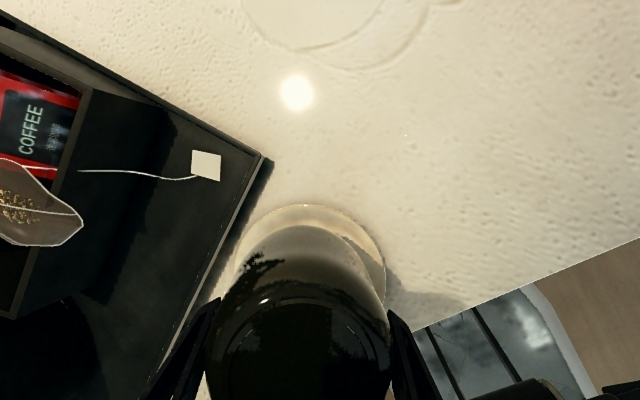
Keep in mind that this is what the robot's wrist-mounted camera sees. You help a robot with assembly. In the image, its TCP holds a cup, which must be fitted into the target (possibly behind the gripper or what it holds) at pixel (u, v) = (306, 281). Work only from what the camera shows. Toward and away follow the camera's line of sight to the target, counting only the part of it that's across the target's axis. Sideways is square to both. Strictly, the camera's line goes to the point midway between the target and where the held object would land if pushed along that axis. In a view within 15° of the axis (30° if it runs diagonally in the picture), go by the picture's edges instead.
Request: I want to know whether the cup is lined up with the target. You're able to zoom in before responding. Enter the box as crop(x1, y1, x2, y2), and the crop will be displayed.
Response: crop(70, 50, 420, 400)
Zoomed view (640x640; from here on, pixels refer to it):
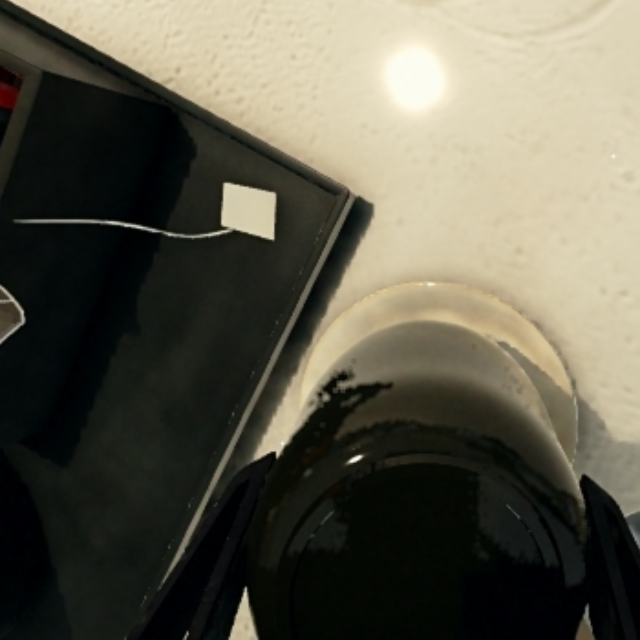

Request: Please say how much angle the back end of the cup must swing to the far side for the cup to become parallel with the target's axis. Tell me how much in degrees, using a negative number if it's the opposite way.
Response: 9

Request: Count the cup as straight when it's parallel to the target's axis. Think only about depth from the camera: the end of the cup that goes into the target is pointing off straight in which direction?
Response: Away from the camera

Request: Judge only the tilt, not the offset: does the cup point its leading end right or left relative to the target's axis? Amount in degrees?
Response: 8 degrees left

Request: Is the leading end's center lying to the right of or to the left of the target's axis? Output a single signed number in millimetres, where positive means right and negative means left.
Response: -1.0

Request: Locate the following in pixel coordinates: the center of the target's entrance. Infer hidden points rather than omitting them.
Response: (433, 422)

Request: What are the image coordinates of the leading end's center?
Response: (424, 434)

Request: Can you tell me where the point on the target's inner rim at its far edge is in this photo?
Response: (383, 530)

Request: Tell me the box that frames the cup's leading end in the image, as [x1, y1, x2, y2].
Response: [307, 320, 538, 548]

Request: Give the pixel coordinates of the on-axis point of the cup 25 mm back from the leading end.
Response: (424, 461)

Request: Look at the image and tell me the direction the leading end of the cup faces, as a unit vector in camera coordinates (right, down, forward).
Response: [-0.06, -0.03, 1.00]

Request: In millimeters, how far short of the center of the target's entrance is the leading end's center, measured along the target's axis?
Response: 14.3 mm

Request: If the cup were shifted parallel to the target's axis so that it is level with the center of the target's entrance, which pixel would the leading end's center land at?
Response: (431, 419)

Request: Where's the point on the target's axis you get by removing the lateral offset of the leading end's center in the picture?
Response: (426, 438)
